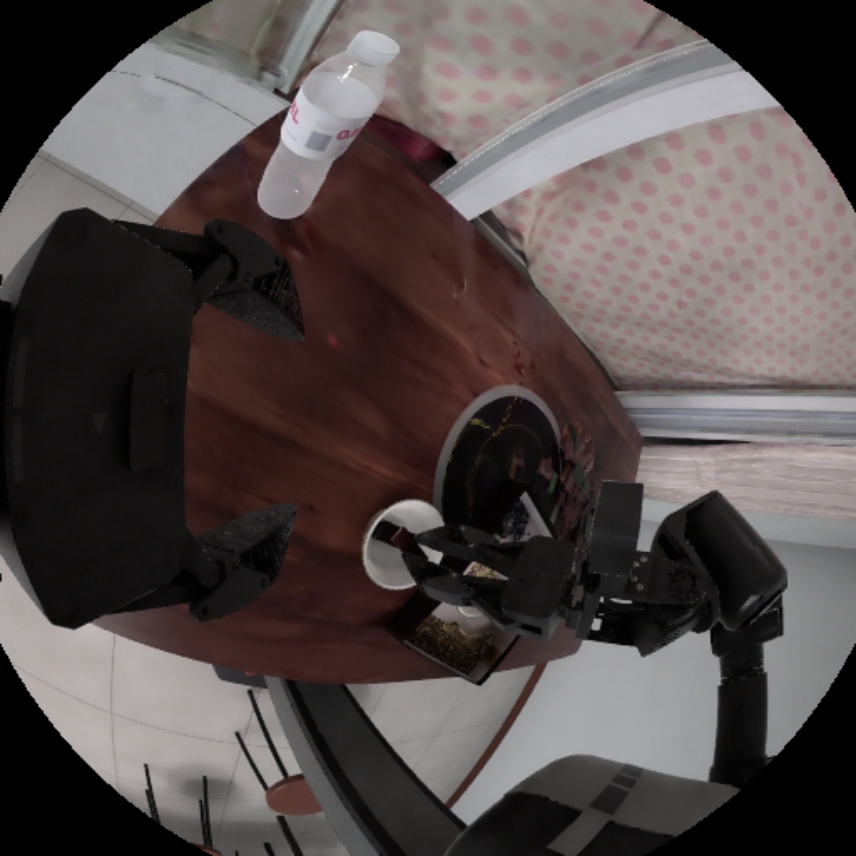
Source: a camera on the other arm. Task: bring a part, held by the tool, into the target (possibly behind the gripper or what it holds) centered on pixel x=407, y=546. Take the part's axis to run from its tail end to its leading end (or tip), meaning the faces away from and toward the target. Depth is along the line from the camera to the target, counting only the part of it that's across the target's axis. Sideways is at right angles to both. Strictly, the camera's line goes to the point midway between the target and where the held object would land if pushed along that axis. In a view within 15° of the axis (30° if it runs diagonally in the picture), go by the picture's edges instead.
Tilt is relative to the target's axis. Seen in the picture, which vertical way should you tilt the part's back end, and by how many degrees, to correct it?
Down, 16°
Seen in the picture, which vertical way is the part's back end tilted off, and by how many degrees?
Up, 16°
